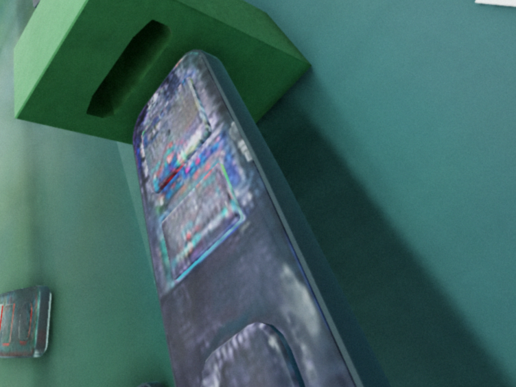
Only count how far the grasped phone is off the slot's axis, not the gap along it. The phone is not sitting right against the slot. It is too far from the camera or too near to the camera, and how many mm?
Too far from the camera, by 7.3 mm.
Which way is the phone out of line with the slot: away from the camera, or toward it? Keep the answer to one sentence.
It is out of line away from the camera.
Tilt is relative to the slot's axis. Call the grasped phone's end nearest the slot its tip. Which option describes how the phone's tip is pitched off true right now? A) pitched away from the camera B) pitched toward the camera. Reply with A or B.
A
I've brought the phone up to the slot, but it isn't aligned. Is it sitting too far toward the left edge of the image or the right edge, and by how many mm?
The right edge, 12.7 mm
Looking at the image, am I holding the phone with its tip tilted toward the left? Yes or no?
No
